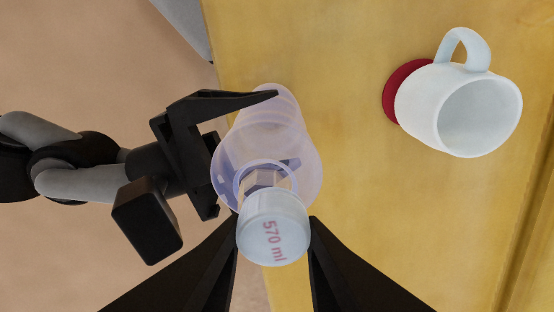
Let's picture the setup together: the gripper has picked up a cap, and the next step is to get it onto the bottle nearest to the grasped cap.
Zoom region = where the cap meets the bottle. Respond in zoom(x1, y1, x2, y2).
zoom(210, 130, 360, 280)
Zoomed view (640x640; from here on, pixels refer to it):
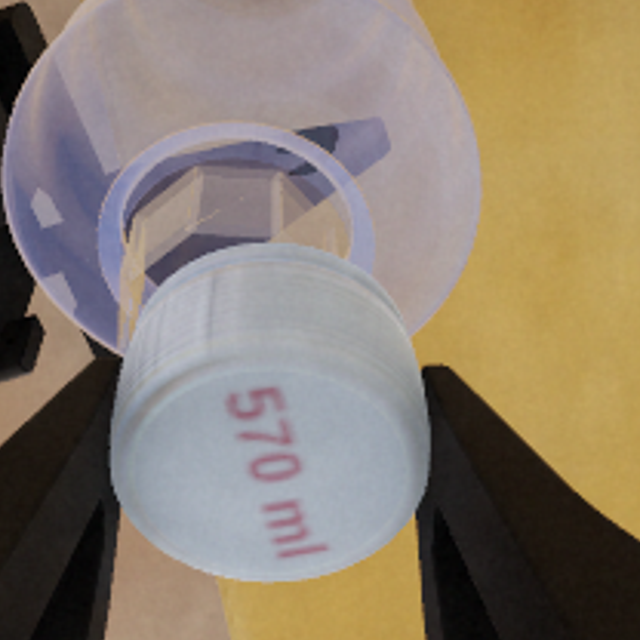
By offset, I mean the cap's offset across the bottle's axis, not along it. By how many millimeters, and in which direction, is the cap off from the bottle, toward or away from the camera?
1.9 mm away from the camera
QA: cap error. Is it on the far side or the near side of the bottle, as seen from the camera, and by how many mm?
Far side, 1.9 mm
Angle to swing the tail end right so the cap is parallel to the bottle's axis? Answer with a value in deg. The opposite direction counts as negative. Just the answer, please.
0
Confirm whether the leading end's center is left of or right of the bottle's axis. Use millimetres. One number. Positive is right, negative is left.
5.1
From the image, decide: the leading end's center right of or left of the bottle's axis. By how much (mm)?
5.1 mm right
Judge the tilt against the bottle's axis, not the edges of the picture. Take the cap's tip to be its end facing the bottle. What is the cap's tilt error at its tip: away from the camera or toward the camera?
The tip is off by 4° toward the camera.
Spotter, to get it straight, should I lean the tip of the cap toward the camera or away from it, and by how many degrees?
Away from the camera, 4°
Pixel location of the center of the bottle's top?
(228,321)
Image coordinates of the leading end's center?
(270,355)
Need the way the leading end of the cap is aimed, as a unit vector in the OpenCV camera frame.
[-0.01, -0.45, 0.90]
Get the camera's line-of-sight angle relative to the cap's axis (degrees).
40
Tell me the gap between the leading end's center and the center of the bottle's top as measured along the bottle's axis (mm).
3.7
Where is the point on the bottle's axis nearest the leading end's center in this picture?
(227,340)
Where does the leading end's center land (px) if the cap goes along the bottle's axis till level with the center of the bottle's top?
(271,336)
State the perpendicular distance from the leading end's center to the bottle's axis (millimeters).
5.5
